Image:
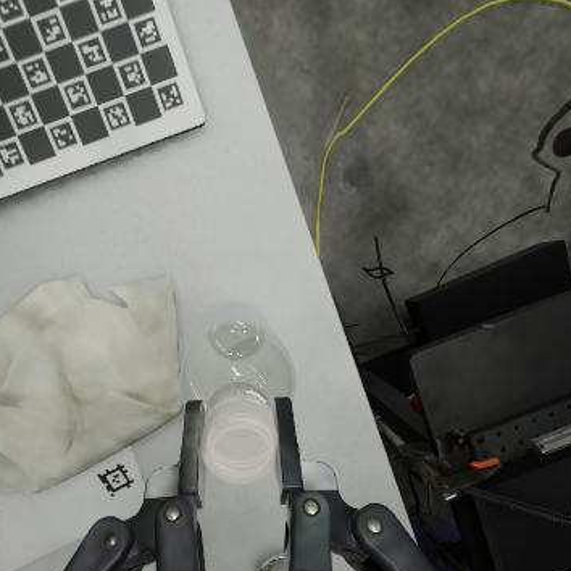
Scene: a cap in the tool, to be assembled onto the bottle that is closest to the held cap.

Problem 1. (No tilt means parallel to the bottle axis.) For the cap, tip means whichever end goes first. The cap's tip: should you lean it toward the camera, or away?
away
